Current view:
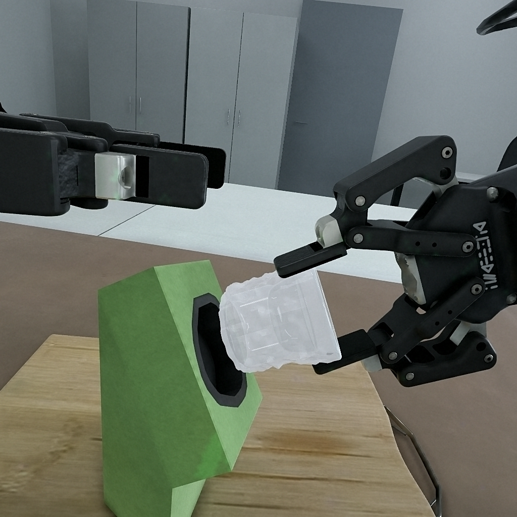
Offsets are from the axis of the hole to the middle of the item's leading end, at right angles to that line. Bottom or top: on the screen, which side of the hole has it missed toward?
top
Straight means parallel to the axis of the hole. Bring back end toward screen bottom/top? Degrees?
Toward screen top, 5°
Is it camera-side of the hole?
No.
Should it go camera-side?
Yes.
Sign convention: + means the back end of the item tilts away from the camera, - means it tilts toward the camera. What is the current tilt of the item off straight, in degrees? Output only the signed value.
+2
